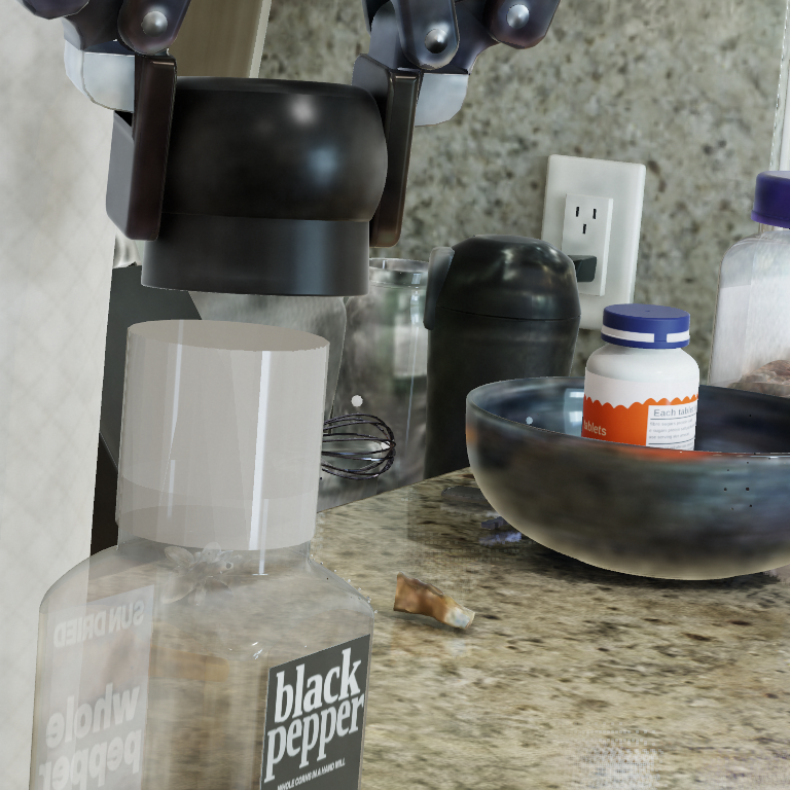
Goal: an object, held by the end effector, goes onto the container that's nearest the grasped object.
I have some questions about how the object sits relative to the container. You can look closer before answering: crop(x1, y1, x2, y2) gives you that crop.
crop(0, 0, 450, 450)
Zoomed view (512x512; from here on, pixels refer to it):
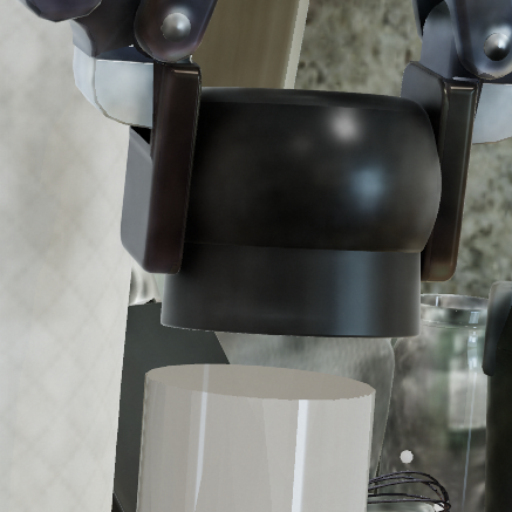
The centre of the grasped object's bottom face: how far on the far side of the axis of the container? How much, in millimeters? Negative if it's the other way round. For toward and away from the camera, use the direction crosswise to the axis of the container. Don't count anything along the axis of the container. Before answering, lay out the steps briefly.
Lower end at [290, 329], container at [261, 381]
Gap along the axis ≈ 9.3 mm
Pushed straight on, it lands at [287, 380]
Its miss has a component of 3.0 px to the far side
Scale that way ≈ 0.76 px/mm
Offset = 3.0 / 0.76 = 3.9 mm
So: 3.9
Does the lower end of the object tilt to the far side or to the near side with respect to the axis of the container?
near side
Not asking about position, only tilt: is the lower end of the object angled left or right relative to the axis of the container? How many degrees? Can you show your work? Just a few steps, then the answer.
Lower end at [290, 329]
30 mm back along its center line: [297, 165]
If it were straight, that would be at [302, 166]
The difference has a component of 5.0 px left
At about 5.5 px/mm, that's 5.0 / 5.5 = 0.9 mm
Its upper end leans asin(0.9 / 30) = 2° that way, so its lower end points right
So: right, 2°
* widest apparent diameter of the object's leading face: 260 px
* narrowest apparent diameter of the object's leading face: 12 px
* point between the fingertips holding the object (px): [289, 277]
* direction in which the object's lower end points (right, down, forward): [-0.05, 1.00, 0.09]
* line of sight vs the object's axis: 87°
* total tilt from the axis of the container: 5°
